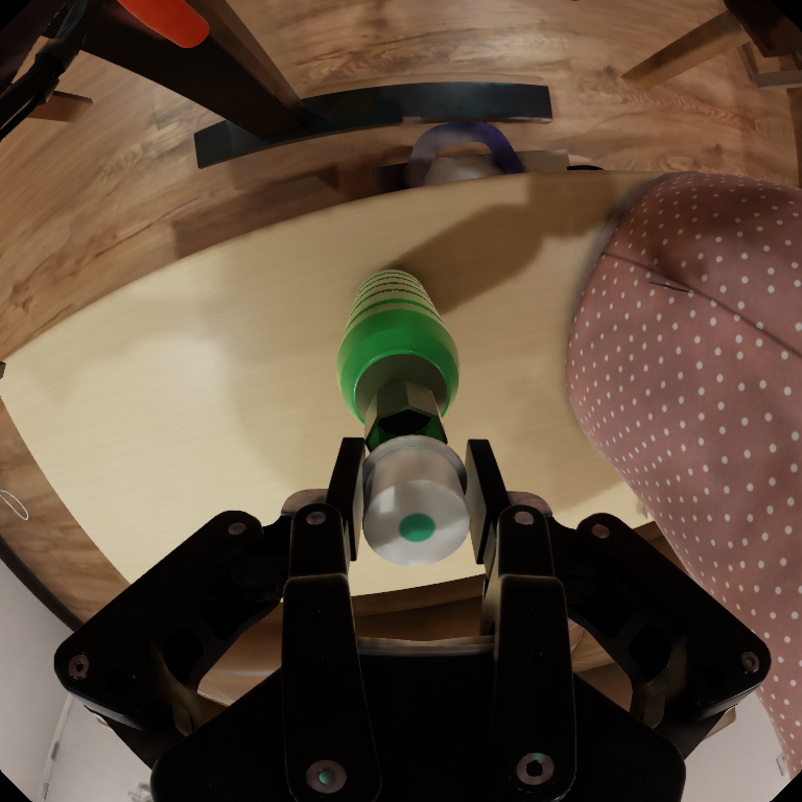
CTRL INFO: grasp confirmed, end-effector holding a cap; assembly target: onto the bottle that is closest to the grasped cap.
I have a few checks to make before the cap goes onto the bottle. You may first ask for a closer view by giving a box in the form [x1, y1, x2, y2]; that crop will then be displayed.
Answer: [300, 370, 510, 580]
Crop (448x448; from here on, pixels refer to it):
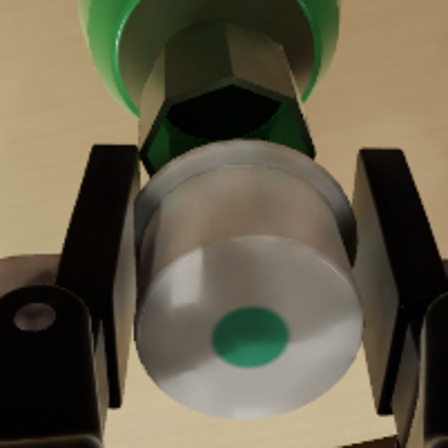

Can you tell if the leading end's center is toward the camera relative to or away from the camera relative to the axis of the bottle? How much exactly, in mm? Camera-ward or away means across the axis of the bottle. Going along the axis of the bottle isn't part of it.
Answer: 6.9 mm away

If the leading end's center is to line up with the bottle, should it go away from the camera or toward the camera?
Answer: toward

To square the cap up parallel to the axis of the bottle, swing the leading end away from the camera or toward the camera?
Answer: toward

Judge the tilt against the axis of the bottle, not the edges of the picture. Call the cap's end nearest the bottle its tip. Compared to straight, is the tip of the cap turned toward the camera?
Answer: No

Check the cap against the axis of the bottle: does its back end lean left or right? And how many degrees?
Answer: 0.1° left
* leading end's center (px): [240, 245]
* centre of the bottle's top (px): [227, 155]
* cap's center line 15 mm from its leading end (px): [247, 301]
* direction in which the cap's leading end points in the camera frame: [-0.04, -0.31, 0.95]
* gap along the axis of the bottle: 14.6 mm
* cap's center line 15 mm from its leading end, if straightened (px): [249, 315]
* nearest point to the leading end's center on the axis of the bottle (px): [234, 211]
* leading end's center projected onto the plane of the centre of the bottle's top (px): [233, 189]
